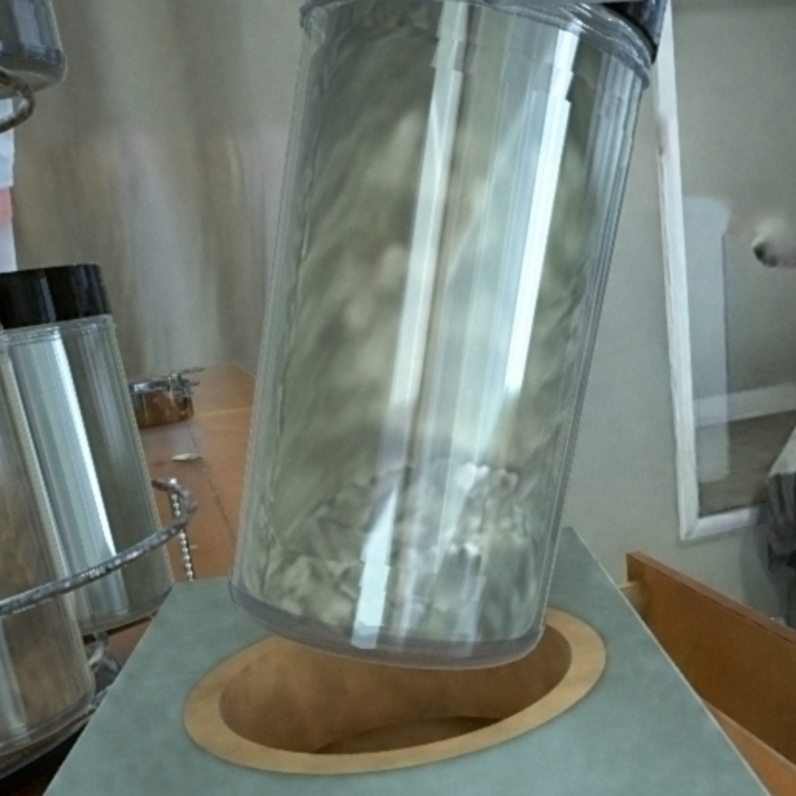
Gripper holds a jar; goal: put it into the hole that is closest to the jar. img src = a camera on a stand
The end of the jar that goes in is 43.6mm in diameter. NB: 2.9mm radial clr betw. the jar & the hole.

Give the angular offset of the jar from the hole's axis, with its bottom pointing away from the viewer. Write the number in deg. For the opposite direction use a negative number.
-4
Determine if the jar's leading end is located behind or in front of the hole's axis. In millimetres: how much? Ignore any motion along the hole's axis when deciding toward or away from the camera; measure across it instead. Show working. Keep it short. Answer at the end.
Bottom at x=385, y=623, hole at x=396, y=669
Gap along the axis ≈ 7.1 mm
Pushed straight in, it lands at x=392, y=670
Its miss has a component of 0.2 px toward the viewer
Scale that way ≈ 2.68 px/mm
Offset = 0.2 / 2.68 = 0.1 mm
=> 0.1 mm in front
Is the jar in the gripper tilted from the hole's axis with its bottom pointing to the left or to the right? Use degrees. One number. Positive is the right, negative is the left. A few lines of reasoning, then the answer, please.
Bottom at x=385, y=623
50 mm back along its center line: x=444, y=253
If it were straight, that would be at x=325, y=247
The difference has a component of 118.5 px to the right
At about 7.9 px/mm, that's 118.5 / 7.9 = 15.0 mm
Its tail end leans asin(15.0 / 50) = 17° that way, so its bottom points to the left
=> -17
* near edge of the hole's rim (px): x=409, y=747
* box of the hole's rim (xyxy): [219, 608, 572, 753]
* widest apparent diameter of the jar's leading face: 309 px
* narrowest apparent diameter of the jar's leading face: 79 px
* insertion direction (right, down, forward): [0.12, 0.95, 0.30]
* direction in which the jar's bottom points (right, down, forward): [-0.17, 0.97, 0.19]
